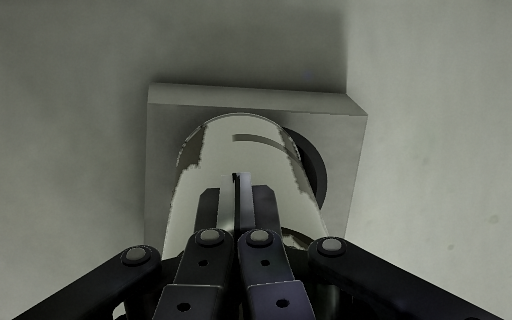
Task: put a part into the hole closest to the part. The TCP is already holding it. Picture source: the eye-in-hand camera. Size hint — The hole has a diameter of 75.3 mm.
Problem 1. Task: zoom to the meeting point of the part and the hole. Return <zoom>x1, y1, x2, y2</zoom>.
<zoom>80, 40, 340, 300</zoom>
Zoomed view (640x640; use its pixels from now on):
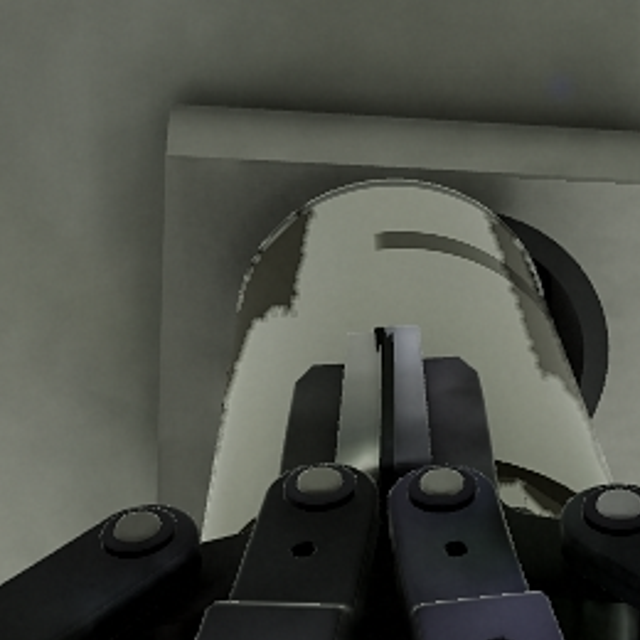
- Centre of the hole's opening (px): [442, 369]
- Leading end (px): [391, 326]
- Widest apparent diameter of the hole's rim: 290 px
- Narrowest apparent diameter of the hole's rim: 255 px
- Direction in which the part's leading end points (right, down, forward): [-0.07, -0.39, 0.92]
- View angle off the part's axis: 25°
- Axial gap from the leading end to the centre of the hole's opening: 19.1 mm
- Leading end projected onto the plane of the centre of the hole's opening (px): [382, 294]
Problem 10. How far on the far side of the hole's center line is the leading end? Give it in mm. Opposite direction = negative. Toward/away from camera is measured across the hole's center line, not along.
-25.7
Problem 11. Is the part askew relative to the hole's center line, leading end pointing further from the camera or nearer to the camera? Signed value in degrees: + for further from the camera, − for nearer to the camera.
+2
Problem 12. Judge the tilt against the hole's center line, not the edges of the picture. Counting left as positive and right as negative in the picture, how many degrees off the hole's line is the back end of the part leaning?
5°
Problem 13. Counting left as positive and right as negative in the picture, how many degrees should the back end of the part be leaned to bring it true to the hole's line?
-5°
